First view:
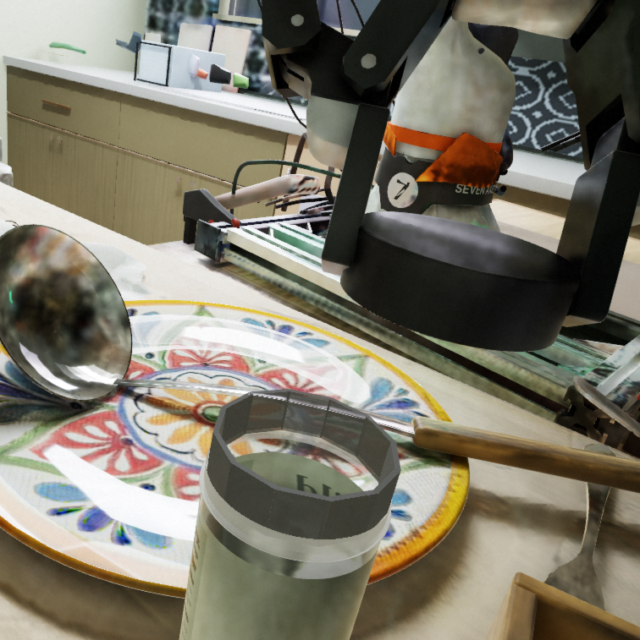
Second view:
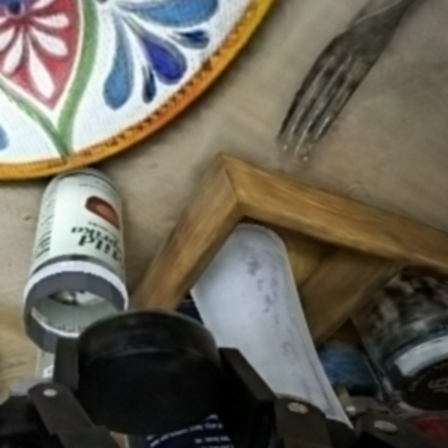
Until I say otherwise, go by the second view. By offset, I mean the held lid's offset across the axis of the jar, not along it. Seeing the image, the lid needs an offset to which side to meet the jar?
The left

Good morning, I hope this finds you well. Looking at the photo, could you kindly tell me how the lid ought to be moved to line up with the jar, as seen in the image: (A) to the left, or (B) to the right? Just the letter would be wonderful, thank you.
A

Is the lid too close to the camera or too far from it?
Too close
